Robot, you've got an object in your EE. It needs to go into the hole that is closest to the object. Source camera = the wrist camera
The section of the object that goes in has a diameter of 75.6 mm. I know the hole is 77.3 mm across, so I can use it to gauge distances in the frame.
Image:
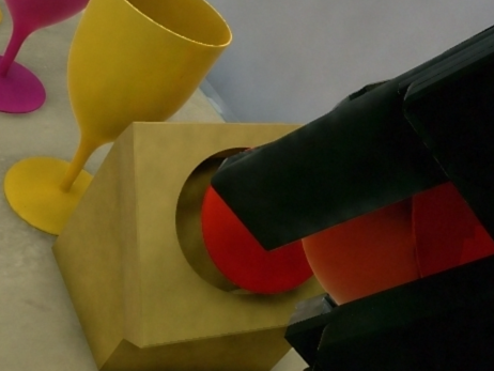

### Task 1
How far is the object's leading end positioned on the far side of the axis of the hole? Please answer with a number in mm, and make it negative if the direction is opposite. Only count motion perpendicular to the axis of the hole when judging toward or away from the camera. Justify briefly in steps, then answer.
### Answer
Leading end at (270, 218), hole at (246, 219)
Gap along the axis ≈ 12.6 mm
Pushed straight in, it lands at (260, 219)
Its miss has a component of 13.7 px further from the camera
Scale that way ≈ 1.73 px/mm
Offset = 13.7 / 1.73 = 7.9 mm
Final answer: 7.9

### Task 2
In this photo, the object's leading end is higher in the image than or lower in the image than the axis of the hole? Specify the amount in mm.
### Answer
lower, 1.7 mm

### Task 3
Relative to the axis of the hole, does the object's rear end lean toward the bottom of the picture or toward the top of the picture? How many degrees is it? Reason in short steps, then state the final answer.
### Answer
Leading end at (270, 218)
50 mm back along its center line: (317, 220)
If it were straight, that would be at (316, 210)
The difference has a component of 9.8 px toward the bottom of the picture
At about 2.28 px/mm, that's 9.8 / 2.28 = 4.3 mm
Its rear end leans asin(4.3 / 50) = 5° that way, so its leading end points toward the top of the picture
Final answer: down, 5°

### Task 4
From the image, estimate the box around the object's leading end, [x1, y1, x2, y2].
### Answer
[200, 145, 333, 292]

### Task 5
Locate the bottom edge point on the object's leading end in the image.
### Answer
(279, 291)

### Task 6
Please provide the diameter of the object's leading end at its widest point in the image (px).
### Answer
147 px

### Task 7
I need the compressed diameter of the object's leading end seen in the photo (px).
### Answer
132 px

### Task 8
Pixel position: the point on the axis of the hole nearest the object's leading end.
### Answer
(255, 217)
